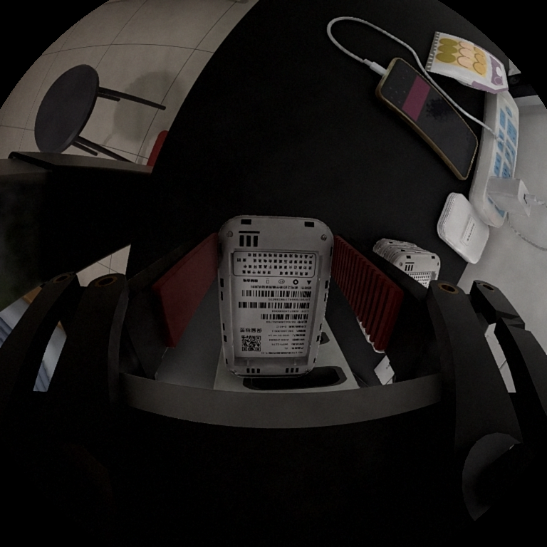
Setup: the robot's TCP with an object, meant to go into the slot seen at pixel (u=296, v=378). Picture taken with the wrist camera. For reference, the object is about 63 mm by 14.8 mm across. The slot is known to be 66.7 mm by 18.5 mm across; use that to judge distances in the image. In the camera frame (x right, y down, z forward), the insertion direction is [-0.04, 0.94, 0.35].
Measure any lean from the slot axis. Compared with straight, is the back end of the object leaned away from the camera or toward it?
Away from the camera

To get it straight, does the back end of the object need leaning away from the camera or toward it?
Toward the camera
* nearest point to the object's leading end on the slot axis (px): (296, 374)

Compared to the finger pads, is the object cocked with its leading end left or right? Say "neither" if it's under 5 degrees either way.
neither
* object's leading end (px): (269, 374)
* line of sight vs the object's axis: 45 degrees
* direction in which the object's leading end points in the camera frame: [-0.04, 0.95, 0.32]
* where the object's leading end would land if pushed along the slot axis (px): (269, 377)

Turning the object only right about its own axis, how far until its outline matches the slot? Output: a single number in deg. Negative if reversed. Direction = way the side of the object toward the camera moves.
0
